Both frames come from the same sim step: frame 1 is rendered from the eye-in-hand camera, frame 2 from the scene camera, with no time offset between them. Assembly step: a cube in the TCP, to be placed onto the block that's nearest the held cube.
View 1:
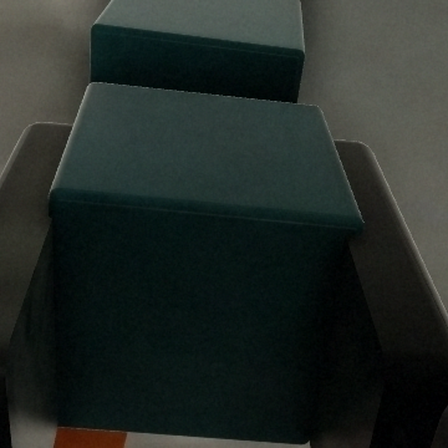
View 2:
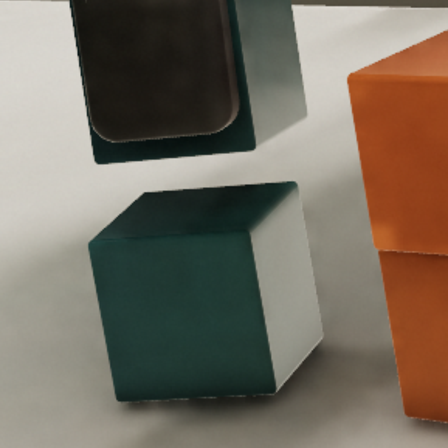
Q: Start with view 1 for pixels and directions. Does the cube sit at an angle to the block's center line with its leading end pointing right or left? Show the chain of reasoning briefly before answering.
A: Leading end at [194, 195]
20 mm back along its center line: [193, 297]
If it were straight, that would be at [173, 297]
The difference has a component of 19.1 px right
At about 10.74 px/mm, that's 19.1 / 10.74 = 1.8 mm
Its rear end leans asin(1.8 / 20) = 5° that way, so its leading end points left
Final answer: Left
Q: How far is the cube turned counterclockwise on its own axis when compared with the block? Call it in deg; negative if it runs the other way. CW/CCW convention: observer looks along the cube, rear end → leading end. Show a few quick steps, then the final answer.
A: Across its leading end, its midline runs from [83, 185] to [301, 206]
Matched to the block, that would run from [83, 186] to [302, 204]
So it's rolled about 1° clockwise
Final answer: -1
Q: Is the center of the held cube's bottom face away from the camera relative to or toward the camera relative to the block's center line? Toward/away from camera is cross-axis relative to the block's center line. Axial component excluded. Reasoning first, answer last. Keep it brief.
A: View 1: leading end at [194, 195], block at [188, 138]
View 2: leading end at [203, 142], block at [193, 210]
Let g be the gap along the axis, d the offset away from view 1's camera, and s the offset to the right in view 1
s ≈ 2.2 mm
In view 1 it looks 6.3 mm out along the axis: 0.42 g + 0.91 d - 0.03 s = 6.3
In view 2 it looks 9.7 mm out along the axis: 0.97 g - 0.12 d + 0.23 s = 9.7
Solving: g = 9.8 mm, d = 2.5 mm
Final answer: Away
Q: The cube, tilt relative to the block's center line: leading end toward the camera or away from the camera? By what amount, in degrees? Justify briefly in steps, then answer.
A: Leading end at [194, 195]
20 mm back along its center line: [193, 297]
If it were straight, that would be at [173, 297]
The difference has a component of 3.9 px toward the camera
At about 8.67 px/mm, that's 3.9 / 8.67 = 0.4 mm
Its rear end leans asin(0.4 / 20) = 1° that way, so its leading end points away from the camera
Final answer: Away, 1°
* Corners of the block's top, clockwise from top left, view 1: [88, 23], [308, 51], [275, 238], [84, 213]
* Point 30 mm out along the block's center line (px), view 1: [154, 273]
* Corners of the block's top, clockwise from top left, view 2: [84, 242], [141, 190], [299, 178], [248, 230]
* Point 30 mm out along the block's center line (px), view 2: [159, 16]
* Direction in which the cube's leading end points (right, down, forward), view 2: [0.15, 0.97, 0.16]
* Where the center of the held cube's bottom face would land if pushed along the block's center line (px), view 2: [213, 205]
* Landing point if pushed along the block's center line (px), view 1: [201, 158]
